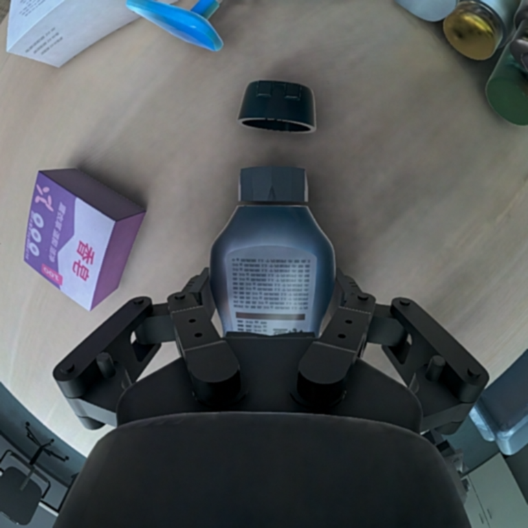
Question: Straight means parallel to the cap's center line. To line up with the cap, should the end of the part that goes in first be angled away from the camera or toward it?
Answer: toward

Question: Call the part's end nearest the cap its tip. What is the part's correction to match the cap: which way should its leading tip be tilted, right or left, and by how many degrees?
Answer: Right, 5 degrees

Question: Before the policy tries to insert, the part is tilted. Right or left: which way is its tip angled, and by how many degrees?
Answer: Left, 5 degrees

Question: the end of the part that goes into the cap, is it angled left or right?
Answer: left
